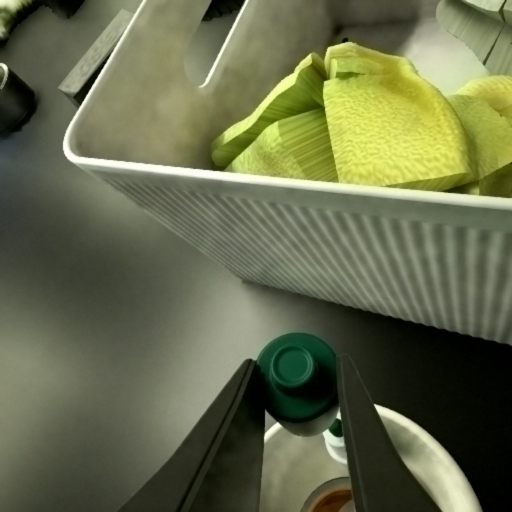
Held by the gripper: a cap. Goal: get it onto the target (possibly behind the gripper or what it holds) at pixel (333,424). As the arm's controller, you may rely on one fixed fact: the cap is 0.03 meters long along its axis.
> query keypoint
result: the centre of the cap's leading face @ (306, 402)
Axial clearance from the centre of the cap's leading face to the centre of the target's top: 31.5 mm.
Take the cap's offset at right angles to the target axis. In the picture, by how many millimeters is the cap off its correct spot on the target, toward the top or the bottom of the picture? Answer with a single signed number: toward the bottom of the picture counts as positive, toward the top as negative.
-2 mm
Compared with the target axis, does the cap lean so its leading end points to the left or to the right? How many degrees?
left, 11.0°
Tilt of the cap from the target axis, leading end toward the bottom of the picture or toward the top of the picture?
down
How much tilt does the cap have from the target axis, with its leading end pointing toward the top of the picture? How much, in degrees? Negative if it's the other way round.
-5.5
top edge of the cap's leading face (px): (304, 370)
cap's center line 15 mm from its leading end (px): (299, 384)
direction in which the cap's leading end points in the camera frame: [0.20, 0.55, 0.81]
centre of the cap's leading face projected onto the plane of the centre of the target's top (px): (334, 419)
